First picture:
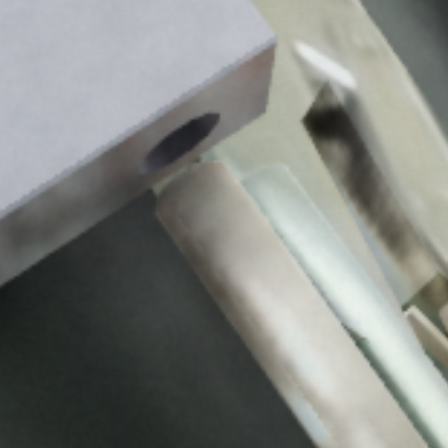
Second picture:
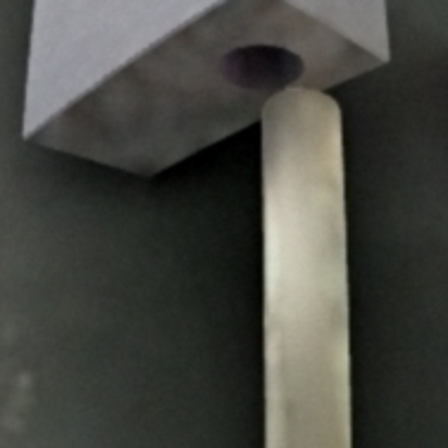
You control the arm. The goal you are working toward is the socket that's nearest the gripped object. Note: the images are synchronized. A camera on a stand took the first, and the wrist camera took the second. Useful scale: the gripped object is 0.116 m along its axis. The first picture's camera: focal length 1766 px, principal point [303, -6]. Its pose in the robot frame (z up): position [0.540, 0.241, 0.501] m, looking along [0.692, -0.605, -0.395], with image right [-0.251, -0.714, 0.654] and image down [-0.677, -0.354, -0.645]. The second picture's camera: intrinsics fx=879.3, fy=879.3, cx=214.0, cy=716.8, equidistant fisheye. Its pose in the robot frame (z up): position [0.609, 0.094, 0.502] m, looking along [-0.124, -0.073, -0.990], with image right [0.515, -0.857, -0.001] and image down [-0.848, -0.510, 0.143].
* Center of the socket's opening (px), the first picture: [179, 142]
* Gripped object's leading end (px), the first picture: [184, 179]
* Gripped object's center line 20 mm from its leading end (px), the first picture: [282, 319]
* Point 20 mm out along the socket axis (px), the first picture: [281, 286]
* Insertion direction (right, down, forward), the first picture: [-0.58, -0.76, 0.28]
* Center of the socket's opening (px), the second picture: [260, 67]
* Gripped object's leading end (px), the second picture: [300, 101]
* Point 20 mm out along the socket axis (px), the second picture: [262, 198]
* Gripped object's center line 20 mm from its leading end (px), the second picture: [304, 231]
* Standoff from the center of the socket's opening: 0.19 cm
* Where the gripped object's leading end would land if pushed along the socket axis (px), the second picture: [300, 90]
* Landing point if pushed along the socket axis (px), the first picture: [175, 166]
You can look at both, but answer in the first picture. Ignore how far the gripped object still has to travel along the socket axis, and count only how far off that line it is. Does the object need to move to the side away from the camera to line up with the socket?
No
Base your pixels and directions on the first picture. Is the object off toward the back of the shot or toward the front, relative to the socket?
Toward the back
